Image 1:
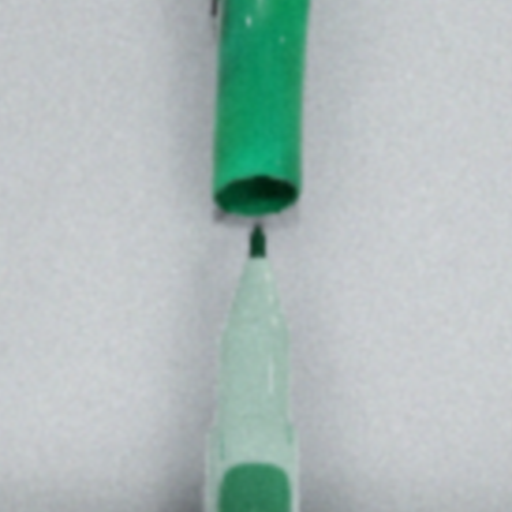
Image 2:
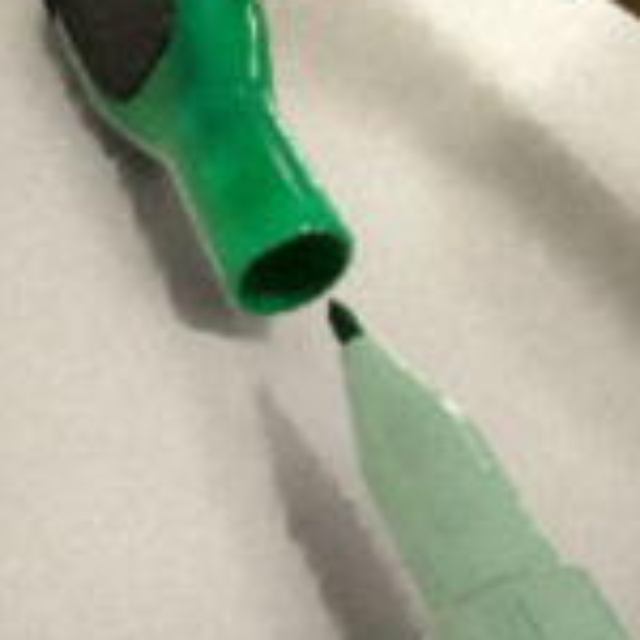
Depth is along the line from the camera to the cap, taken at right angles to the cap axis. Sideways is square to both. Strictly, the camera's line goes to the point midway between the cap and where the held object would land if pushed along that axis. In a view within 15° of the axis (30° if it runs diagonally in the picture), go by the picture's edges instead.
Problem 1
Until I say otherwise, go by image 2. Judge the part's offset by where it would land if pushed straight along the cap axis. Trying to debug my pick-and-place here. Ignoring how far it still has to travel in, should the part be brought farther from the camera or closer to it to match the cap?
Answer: Farther
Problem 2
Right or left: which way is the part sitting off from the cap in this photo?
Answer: right
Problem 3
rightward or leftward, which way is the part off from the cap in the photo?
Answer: rightward
